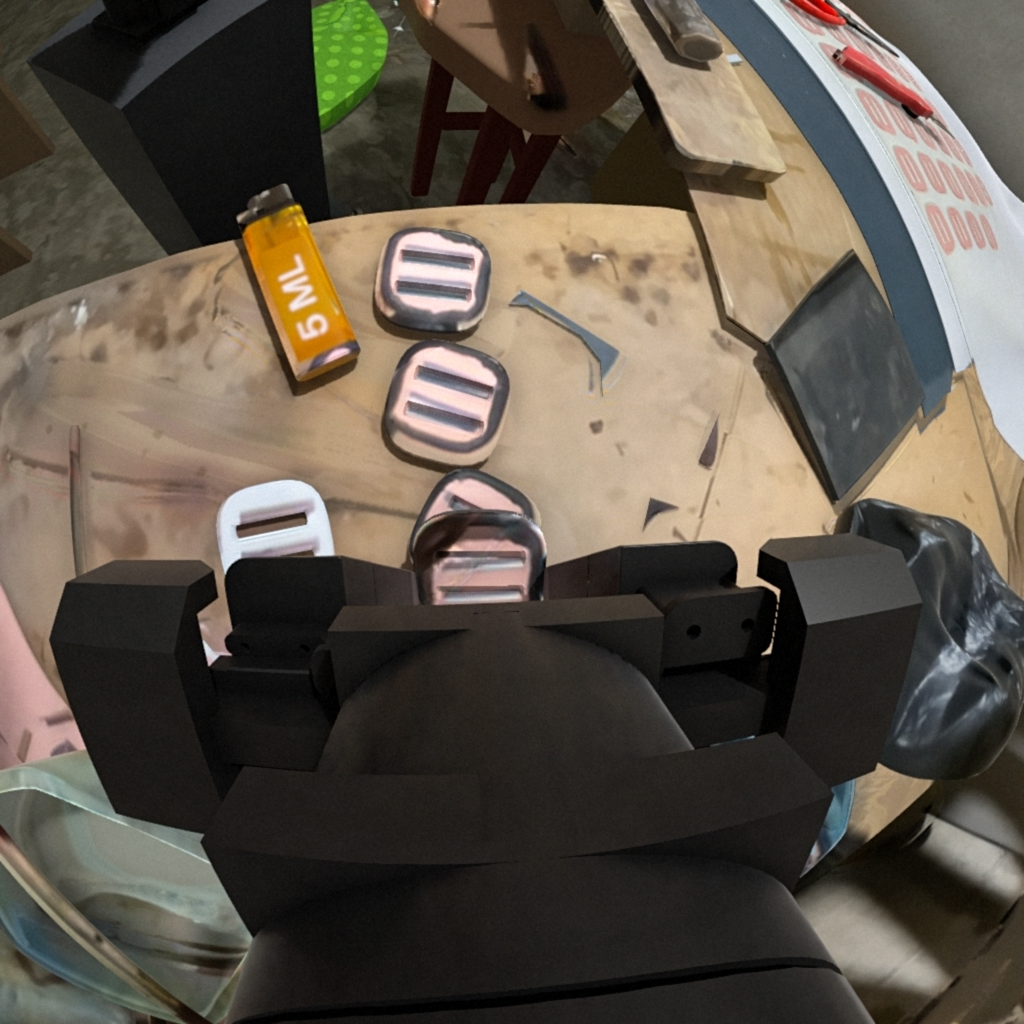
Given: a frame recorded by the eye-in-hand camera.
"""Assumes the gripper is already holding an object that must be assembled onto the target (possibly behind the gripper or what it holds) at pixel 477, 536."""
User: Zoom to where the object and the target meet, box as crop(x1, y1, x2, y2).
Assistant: crop(360, 460, 650, 750)
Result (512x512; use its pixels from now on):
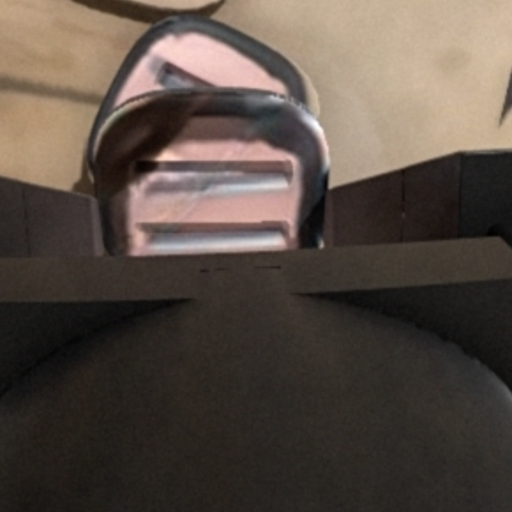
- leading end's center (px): (211, 185)
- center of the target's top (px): (207, 135)
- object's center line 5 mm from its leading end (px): (211, 199)
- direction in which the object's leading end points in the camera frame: [-0.06, -0.47, 0.88]
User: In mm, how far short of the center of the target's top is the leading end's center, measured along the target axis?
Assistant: Can't tell exactly from nearly end-on: roughly 2 to 22 mm. A side view would help.
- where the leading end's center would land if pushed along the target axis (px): (201, 178)
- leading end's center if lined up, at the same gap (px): (218, 139)
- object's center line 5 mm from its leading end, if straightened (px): (216, 188)
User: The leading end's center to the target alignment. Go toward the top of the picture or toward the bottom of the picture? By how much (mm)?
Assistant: 8.9 mm up
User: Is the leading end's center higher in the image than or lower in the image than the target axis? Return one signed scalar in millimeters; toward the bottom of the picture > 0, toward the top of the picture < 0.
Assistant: +8.9
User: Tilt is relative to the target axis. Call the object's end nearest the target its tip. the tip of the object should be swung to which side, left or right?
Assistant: left
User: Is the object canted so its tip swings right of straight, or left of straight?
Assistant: Right
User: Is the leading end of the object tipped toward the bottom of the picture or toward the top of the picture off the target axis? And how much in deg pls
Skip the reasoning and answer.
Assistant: 27° up
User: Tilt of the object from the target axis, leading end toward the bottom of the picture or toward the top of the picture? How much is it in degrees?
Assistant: 27° up
